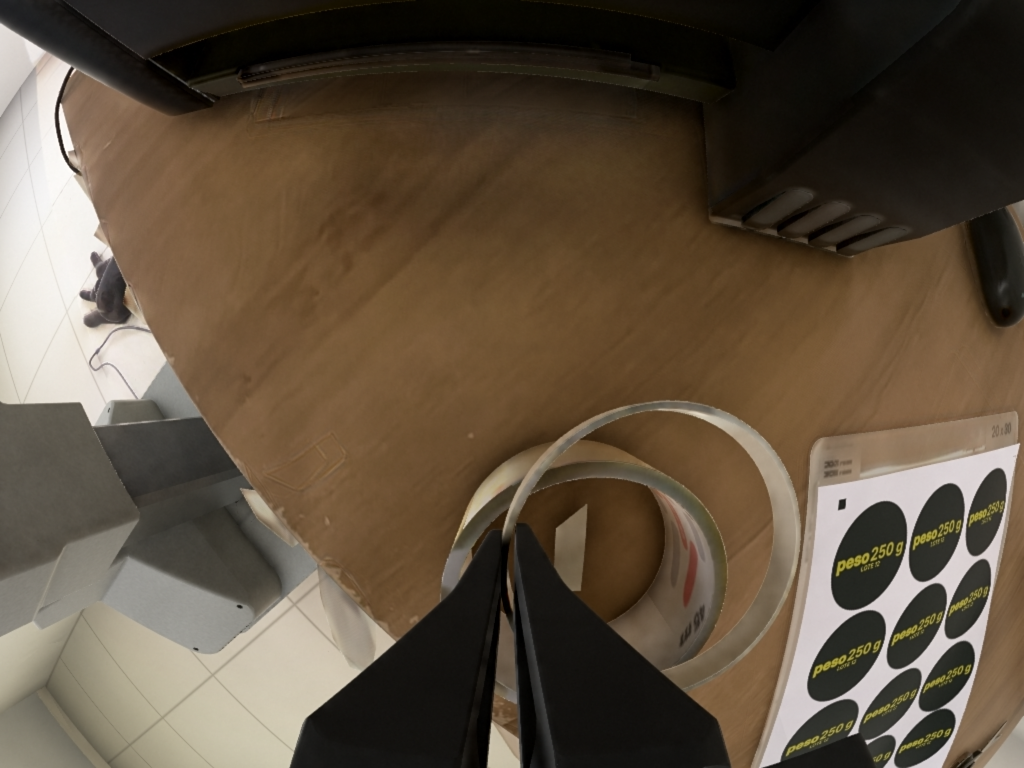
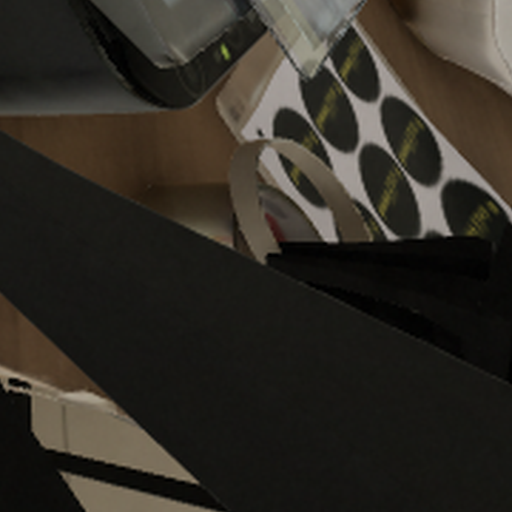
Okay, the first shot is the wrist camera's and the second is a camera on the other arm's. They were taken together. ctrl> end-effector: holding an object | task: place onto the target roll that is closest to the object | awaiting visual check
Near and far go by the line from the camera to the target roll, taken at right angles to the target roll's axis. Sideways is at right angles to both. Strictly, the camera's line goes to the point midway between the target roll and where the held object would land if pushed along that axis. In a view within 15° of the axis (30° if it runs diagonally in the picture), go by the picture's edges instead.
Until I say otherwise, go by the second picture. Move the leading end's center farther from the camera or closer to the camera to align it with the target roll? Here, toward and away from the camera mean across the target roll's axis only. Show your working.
The second picture: leading end at [291, 225], target roll at [292, 275]
The first picture: leading end at [652, 553], target roll at [591, 605]
Let g be the gap along the axis, d the offset away from the second picture's camera, and s the offset downward in the second picture
s ≈ -23.8 mm
In the second picture it looks 5.9 mm out along the axis: 0.89 g + 0.45 d + 0.01 s = 5.9
In the first picture it looks 21.1 mm across the axis (right is positive): 0.61 d - 0.79 s = 21.1
Solving: g = 5.0 mm, d = 3.8 mm
So: closer

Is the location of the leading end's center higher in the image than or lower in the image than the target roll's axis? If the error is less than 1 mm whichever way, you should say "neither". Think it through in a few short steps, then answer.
Leading end at [291, 225], target roll at [292, 275]
Gap along the axis ≈ 5.0 mm
Pushed straight on, it lands at [280, 225]
Its miss has a component of 53.2 px up in the image
Scale that way ≈ 2.23 px/mm
Offset = 53.2 / 2.23 = 23.9 mm
So: higher

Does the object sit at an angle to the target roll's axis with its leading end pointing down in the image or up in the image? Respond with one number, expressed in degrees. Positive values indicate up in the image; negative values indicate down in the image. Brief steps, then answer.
Leading end at [291, 225]
10 mm back along its center line: [312, 225]
If it were straight, that would be at [313, 226]
The difference has a component of 1.5 px up in the image
At about 2.25 px/mm, that's 1.5 / 2.25 = 0.7 mm
Its rear end leans asin(0.7 / 10) = 4° that way, so its leading end points down in the image
So: -4

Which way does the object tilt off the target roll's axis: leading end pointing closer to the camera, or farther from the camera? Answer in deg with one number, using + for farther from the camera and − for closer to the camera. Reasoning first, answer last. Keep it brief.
If it were straight, the object would be seen about 64° from end-on
It's seen about 61° from end-on
Its rear end leans 64 - 61 = 3° closer to the camera, so its leading end points farther from the camera
So: 3

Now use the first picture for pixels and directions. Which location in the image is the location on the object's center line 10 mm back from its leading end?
[663, 563]

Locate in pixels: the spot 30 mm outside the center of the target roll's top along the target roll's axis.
[610, 660]

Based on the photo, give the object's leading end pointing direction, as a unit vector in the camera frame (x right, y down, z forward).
[0.01, 0.09, 1.00]

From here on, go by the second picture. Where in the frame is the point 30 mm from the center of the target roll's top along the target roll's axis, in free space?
[364, 281]

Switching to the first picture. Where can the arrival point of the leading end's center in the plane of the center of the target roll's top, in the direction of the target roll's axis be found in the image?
[647, 547]

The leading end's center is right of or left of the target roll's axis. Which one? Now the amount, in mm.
22.7 mm right

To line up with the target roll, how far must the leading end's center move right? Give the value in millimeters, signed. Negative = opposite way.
-22.7
